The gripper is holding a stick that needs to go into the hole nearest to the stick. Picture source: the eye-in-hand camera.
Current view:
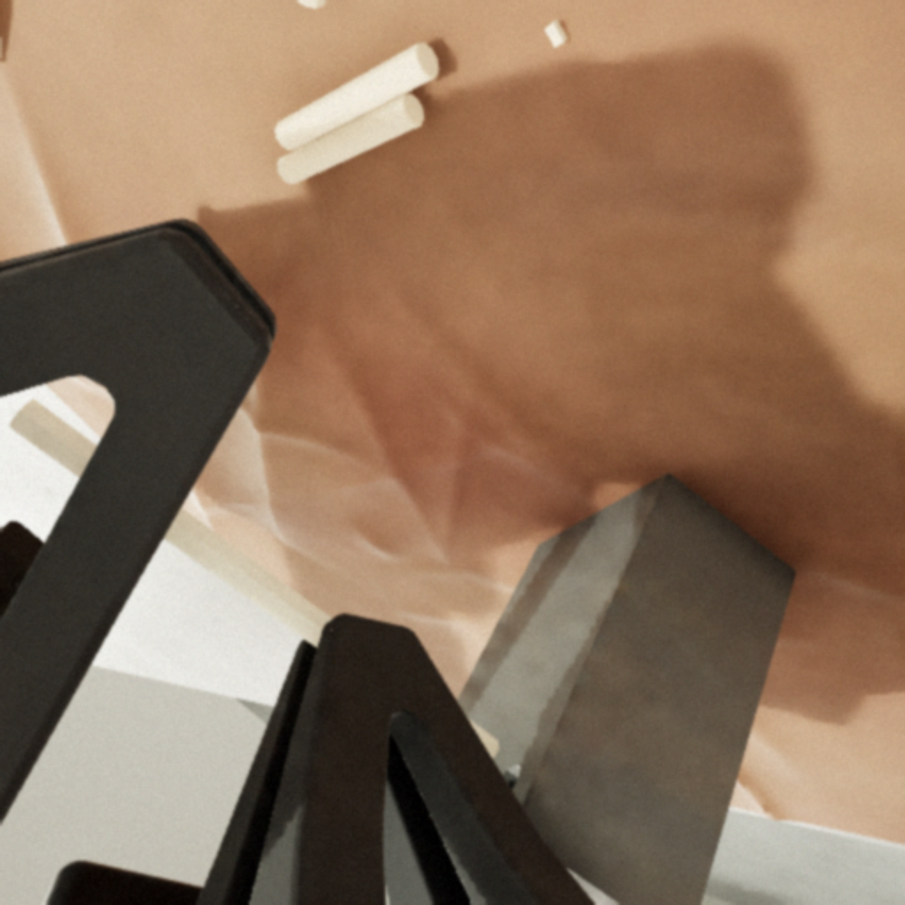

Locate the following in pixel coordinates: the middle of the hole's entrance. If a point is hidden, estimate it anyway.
(506, 783)

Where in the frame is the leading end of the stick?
(488, 752)

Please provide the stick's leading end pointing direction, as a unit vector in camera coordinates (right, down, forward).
[0.72, 0.63, 0.29]

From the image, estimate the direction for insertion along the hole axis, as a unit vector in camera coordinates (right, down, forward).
[0.80, 0.60, 0.10]

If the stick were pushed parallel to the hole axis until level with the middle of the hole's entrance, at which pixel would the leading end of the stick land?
(514, 770)

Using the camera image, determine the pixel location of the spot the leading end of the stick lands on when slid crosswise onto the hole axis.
(480, 764)

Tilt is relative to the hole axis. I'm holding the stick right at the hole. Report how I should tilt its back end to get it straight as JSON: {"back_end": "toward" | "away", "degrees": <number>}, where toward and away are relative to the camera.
{"back_end": "away", "degrees": 12}

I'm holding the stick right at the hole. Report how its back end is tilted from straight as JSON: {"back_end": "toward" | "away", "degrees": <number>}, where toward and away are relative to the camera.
{"back_end": "toward", "degrees": 12}

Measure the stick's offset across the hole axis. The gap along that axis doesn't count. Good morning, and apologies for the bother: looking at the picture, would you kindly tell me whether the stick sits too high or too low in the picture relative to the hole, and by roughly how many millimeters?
Too high, by 2.1 mm

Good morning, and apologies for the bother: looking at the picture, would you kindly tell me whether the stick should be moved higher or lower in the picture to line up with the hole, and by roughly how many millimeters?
Lower, by 2.1 mm
